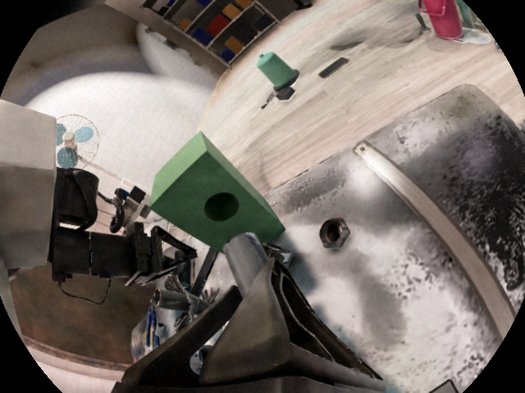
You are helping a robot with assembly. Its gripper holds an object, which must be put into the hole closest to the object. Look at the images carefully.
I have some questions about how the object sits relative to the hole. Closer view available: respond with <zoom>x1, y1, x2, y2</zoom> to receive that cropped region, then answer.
<zoom>140, 110, 300, 270</zoom>
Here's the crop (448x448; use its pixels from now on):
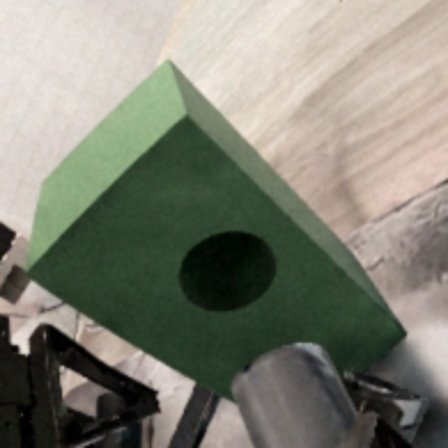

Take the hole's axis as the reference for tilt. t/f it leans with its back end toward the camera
false

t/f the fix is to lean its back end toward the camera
true

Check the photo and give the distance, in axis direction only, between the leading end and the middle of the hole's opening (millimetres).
36.1 mm

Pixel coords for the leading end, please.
[278, 369]

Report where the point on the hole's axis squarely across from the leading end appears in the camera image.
[264, 372]

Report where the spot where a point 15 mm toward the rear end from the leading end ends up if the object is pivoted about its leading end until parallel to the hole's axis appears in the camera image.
[300, 423]

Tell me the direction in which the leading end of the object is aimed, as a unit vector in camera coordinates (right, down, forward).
[-0.41, -0.70, 0.58]

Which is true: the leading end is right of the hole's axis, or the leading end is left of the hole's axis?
Right

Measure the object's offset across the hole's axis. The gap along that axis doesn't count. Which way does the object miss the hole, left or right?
right

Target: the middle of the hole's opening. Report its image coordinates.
[228, 273]

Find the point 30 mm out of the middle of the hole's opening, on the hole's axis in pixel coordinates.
[256, 353]

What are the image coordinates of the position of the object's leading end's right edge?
[325, 350]

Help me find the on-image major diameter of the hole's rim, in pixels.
99 px

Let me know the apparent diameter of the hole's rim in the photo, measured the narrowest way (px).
78 px

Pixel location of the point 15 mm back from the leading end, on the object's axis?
[304, 429]

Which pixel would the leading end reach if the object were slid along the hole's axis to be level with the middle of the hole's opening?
[239, 271]

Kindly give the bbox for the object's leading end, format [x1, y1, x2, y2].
[229, 339, 325, 396]

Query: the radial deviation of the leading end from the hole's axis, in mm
3.1 mm
